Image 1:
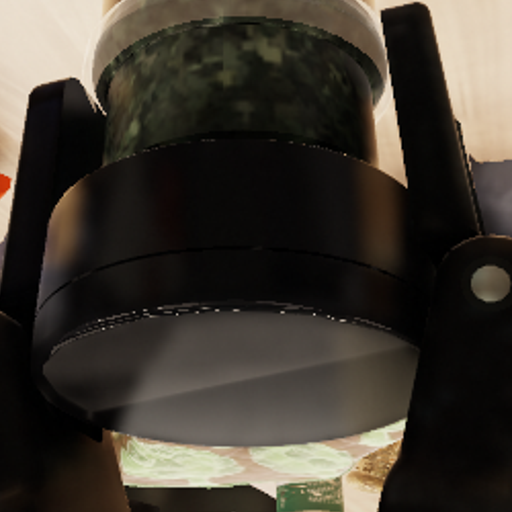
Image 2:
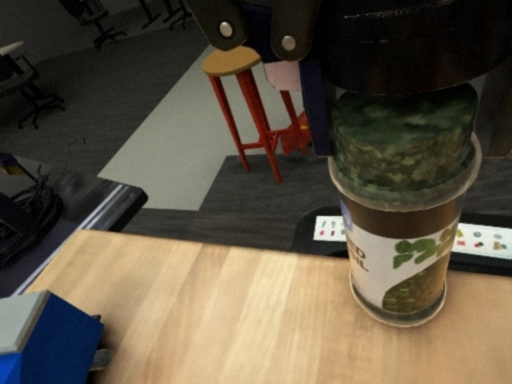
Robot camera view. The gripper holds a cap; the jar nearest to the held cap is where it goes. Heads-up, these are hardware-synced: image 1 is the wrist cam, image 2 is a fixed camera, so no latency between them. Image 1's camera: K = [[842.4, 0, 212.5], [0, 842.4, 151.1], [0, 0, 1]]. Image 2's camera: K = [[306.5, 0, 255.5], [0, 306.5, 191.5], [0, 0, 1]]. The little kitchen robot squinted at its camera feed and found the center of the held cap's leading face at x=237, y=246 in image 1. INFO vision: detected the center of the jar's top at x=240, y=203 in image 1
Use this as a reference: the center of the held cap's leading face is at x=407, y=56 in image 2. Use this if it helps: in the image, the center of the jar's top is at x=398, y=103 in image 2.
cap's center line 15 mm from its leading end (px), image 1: x=238, y=354
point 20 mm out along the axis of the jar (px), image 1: x=242, y=334
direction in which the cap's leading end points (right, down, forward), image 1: [0.01, -0.82, 0.57]
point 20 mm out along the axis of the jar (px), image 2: x=399, y=38
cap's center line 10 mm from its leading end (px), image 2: x=408, y=21
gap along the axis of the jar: 10.7 mm
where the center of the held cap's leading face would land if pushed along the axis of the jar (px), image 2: x=405, y=88
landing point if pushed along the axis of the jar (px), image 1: x=237, y=175
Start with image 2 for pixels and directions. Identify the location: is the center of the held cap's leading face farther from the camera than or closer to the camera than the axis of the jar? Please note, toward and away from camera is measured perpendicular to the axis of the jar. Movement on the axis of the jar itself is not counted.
farther
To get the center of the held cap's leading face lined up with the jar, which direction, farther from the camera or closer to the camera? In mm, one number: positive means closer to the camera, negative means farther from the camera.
8.3
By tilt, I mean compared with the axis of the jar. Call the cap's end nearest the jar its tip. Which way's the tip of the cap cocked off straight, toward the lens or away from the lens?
Toward
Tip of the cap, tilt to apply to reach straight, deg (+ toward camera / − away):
-5°
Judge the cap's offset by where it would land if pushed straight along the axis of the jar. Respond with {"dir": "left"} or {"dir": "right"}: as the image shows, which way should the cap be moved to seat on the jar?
{"dir": "left"}
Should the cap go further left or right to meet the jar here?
left
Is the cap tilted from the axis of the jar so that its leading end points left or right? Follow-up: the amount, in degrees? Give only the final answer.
left, 1°
